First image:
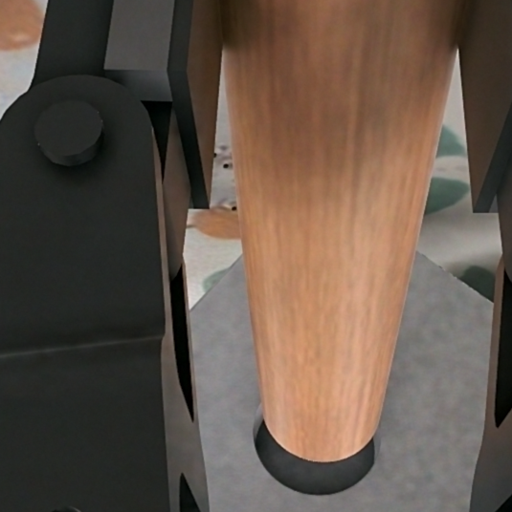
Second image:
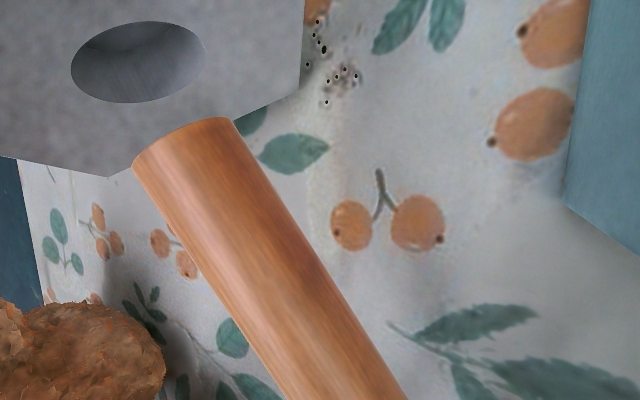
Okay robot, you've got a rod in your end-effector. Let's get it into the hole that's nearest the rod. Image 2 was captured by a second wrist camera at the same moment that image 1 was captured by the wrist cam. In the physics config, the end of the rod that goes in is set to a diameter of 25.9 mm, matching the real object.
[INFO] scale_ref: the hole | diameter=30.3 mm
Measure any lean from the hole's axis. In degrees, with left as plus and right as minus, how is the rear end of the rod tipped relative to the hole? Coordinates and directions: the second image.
-6°

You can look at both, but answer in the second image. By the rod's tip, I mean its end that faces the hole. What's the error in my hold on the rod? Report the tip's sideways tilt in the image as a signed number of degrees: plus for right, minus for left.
-6°

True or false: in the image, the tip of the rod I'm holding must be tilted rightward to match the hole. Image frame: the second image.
True

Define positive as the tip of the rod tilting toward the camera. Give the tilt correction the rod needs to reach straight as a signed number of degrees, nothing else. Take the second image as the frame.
-4

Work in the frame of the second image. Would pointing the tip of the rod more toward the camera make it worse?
Yes
